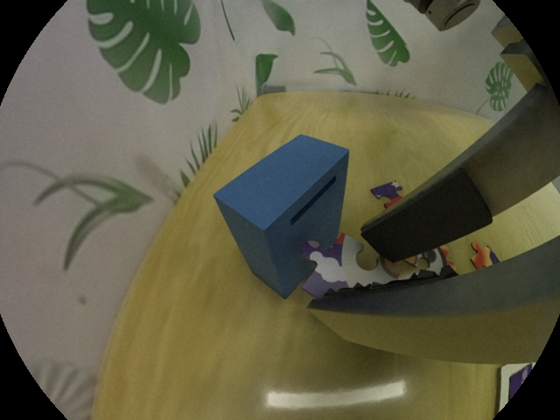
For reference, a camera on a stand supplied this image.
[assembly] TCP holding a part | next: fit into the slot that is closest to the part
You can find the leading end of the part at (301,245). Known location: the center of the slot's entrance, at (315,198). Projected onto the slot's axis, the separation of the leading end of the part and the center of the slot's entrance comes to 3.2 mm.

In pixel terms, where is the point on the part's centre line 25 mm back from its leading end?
(354,278)
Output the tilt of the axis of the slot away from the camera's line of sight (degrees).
66°
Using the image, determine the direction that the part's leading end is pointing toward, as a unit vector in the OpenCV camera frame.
[-0.77, -0.45, 0.44]
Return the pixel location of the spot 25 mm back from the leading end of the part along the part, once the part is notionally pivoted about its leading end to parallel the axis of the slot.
(354,278)
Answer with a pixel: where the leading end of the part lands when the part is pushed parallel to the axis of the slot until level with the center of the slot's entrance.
(295,241)
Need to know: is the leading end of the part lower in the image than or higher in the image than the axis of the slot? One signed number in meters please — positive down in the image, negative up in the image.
+0.0194
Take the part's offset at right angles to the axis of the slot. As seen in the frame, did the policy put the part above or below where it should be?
Below
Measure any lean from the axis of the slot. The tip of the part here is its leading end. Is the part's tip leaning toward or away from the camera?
It's leaning toward the camera.
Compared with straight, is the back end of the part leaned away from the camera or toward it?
Away from the camera
